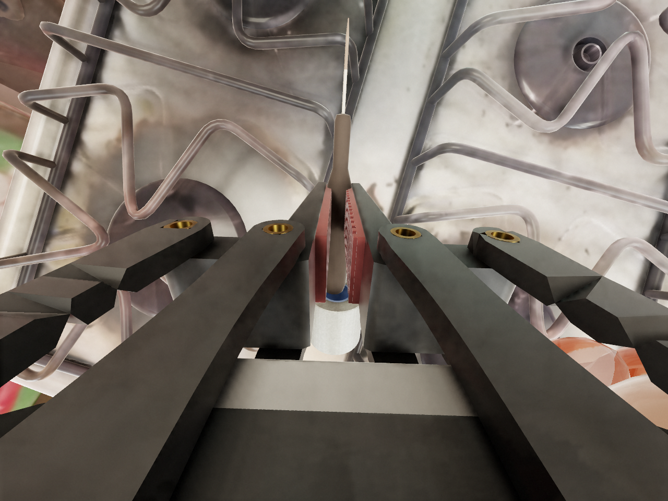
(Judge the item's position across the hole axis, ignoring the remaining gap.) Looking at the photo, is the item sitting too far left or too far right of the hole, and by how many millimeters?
Too far left, 2.0 mm
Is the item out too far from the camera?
Yes
